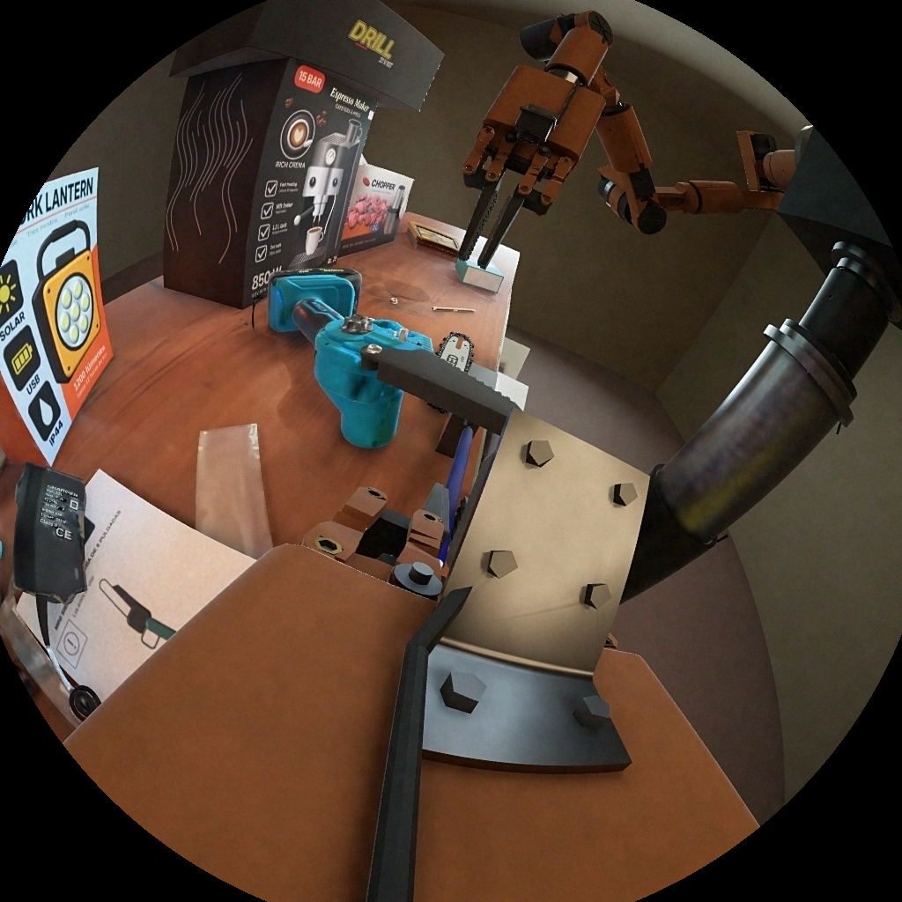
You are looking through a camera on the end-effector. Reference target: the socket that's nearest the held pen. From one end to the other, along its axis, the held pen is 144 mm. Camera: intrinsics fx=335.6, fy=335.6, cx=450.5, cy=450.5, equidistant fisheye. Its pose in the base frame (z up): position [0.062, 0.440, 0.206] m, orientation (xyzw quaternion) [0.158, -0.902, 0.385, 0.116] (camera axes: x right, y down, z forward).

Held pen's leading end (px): (469, 426)
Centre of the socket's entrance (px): (468, 420)
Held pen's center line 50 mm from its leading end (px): (462, 459)
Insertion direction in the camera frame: [0.20, -0.65, 0.73]
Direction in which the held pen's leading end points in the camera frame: [0.13, -0.50, 0.86]
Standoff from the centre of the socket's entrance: 7.6 mm
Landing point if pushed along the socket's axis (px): (470, 421)
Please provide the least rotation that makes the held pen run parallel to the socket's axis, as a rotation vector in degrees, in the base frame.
[-12, 0, 1]
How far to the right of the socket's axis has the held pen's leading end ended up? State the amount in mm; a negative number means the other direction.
1.7
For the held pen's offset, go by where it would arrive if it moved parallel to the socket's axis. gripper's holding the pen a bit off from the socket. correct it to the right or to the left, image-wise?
to the left
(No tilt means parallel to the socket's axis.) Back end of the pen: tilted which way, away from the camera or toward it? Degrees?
Toward the camera, 12°
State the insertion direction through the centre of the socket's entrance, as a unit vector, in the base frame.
[0.00, -1.00, 0.00]
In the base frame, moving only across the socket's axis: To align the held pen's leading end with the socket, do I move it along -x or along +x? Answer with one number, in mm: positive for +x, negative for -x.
1.7
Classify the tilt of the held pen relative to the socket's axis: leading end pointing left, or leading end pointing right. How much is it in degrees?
Left, 1 deg
